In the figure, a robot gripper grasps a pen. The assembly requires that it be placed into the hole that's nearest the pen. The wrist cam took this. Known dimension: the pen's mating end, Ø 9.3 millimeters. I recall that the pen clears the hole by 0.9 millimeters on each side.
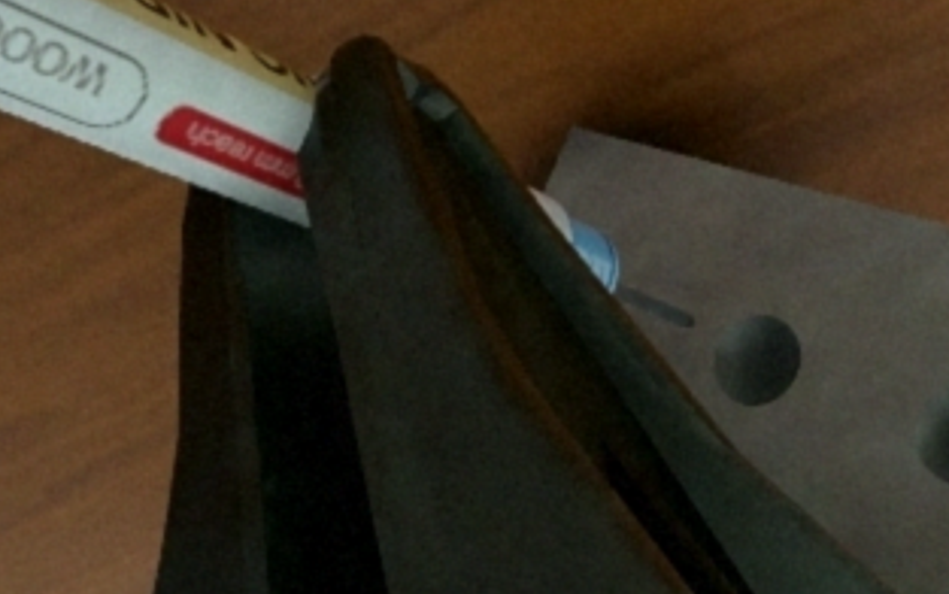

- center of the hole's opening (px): [756, 360]
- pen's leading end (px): [691, 323]
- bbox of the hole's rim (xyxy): [714, 315, 800, 406]
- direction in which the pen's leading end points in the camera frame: [0.57, 0.25, 0.78]
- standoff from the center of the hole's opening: 16.0 mm
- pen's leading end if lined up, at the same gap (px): [696, 321]
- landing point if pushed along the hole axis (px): [752, 362]
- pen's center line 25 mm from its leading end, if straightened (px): [577, 249]
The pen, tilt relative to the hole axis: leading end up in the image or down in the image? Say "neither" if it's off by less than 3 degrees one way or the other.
up
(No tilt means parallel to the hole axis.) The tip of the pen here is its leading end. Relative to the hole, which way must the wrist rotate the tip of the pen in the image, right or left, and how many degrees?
Left, 2 degrees
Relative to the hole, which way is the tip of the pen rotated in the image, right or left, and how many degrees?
Right, 2 degrees
